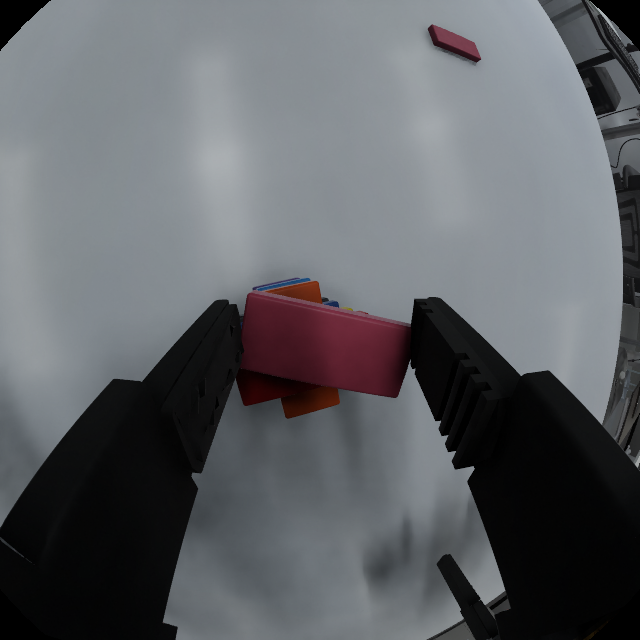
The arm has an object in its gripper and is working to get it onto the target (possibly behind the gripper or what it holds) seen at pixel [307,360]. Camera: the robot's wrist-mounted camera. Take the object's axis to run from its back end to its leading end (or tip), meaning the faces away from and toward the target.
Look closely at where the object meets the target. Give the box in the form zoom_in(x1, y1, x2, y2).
zoom_in(180, 160, 510, 490)
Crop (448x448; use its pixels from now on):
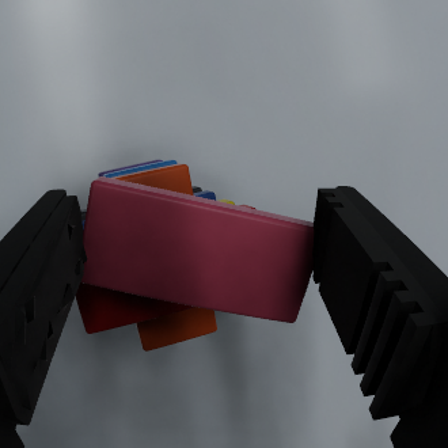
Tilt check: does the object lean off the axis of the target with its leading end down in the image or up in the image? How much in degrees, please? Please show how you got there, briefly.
Leading end at [198, 247]
10 mm back along its center line: [200, 264]
If it were straight, that would be at [215, 260]
The difference has a component of 3.6 px down in the image
At about 5.65 px/mm, that's 3.6 / 5.65 = 0.6 mm
Its back end leans asin(0.6 / 10) = 3° that way, so its leading end points up in the image
=> up, 3°
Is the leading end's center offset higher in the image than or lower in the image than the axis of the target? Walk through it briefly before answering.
Leading end at [198, 247], target at [172, 272]
Gap along the axis ≈ 7.6 mm
Pushed straight on, it lands at [188, 238]
Its miss has a component of 32.3 px up in the image
Scale that way ≈ 4.53 px/mm
Offset = 32.3 / 4.53 = 7.1 mm
=> higher
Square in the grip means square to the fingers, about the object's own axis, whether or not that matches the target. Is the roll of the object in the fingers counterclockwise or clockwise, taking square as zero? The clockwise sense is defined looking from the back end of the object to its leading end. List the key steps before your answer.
Across its leading end, its midline runs from [90, 224] to [301, 267]
Square in the fingers, that would run from [89, 248] to [306, 244]
So it's rolled about 13° clockwise
=> clockwise
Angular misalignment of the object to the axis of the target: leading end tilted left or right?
right
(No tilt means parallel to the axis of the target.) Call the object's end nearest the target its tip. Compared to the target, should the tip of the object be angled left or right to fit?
Left.
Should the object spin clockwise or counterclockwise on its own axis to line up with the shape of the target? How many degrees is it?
counterclockwise, 22°
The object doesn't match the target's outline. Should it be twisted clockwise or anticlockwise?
anticlockwise
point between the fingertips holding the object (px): [202, 229]
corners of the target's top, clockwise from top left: [61, 251], [258, 205], [268, 288], [86, 337]
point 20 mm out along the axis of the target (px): [199, 306]
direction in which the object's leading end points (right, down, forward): [-0.01, -0.23, 0.97]
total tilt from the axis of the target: 15°
